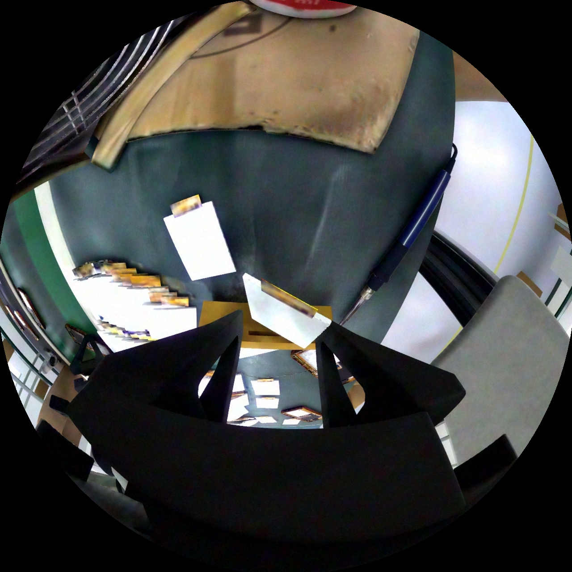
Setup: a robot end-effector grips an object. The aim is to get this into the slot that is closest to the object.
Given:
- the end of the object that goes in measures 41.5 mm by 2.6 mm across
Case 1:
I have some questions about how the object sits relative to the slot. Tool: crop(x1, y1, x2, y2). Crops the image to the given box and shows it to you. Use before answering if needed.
crop(250, 240, 360, 350)
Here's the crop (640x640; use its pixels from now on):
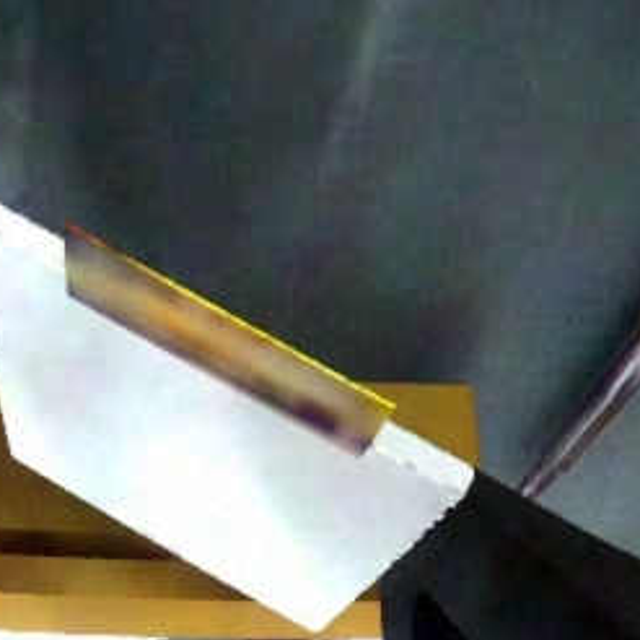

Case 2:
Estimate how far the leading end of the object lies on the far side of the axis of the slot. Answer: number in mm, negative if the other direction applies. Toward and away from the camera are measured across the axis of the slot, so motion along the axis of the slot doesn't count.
-1.9

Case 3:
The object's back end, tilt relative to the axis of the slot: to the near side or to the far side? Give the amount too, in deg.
near side, 6°

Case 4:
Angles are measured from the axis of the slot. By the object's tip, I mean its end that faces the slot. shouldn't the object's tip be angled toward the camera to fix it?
yes

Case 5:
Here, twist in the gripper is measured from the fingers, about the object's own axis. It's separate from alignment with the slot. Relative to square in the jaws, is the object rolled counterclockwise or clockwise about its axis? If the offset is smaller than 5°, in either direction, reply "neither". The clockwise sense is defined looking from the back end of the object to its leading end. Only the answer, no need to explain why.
clockwise

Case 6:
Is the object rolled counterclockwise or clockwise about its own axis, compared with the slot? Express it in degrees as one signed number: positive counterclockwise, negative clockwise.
-30
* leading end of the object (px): [165, 537]
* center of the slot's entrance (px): [161, 548]
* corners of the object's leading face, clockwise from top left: [21, 439], [325, 617], [316, 634], [10, 456]
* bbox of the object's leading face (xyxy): [10, 439, 325, 634]
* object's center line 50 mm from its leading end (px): [202, 390]
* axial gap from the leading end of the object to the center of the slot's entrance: 9.6 mm
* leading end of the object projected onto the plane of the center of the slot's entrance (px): [160, 562]
